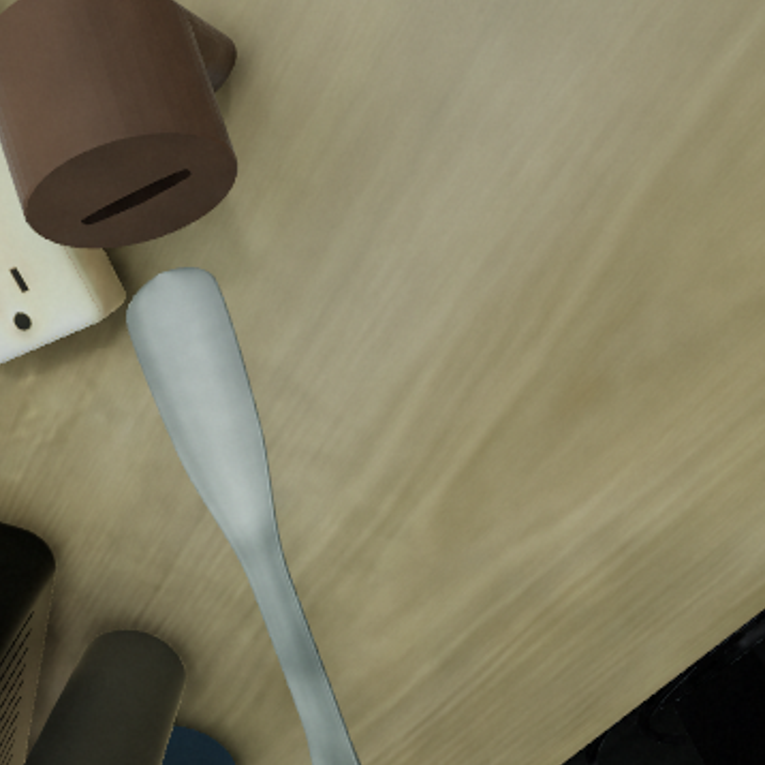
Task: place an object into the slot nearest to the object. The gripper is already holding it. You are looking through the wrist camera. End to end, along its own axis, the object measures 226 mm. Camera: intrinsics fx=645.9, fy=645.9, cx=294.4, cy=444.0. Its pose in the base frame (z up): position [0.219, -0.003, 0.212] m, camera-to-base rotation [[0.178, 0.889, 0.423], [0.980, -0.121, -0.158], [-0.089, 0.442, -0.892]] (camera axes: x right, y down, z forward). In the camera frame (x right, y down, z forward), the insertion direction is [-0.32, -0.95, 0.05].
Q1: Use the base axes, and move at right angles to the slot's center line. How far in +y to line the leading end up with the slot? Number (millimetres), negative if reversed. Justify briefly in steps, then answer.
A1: Move right ≈ 0.0 mm, along [-0.07, 0.94, -0.32]
Move away from the camera ≈ -4.1 mm, along [0.48, -0.25, -0.84]
y: 0.0 × 0.94 + -4.1 × -0.25 = 1.0 mm
Final answer: 1.0
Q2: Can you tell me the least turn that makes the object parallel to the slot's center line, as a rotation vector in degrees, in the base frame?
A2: [0, 2, -1]
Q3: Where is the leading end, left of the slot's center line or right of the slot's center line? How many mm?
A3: 0.0 mm
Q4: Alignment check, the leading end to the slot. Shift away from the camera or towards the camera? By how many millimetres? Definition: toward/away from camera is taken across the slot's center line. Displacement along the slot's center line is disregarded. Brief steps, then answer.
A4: Leading end at (161, 274), slot at (136, 198)
Gap along the axis ≈ 15.4 mm
Pushed straight in, it lands at (139, 207)
Its miss has a component of 9.3 px away from the camera
Scale that way ≈ 2.27 px/mm
Offset = 9.3 / 2.27 = 4.1 mm
Final answer: Towards, 4.1 mm
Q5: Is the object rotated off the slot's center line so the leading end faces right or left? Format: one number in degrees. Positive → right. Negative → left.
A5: -1
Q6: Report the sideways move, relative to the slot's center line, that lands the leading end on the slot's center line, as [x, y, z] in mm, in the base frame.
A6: [-1.9, 1.0, 3.4]
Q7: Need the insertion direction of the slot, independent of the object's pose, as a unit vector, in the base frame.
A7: [-0.88, -0.21, -0.43]
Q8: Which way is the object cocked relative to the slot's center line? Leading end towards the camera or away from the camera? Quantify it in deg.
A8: Away, 2°
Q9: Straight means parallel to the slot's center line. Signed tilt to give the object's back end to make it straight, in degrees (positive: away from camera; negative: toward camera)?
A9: +2°
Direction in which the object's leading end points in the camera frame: [-0.34, -0.94, 0.08]
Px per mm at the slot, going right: 4.8
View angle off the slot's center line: 64°
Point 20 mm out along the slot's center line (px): (166, 288)
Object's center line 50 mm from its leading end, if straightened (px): (236, 497)
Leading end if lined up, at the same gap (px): (159, 267)
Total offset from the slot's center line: 4.1 mm
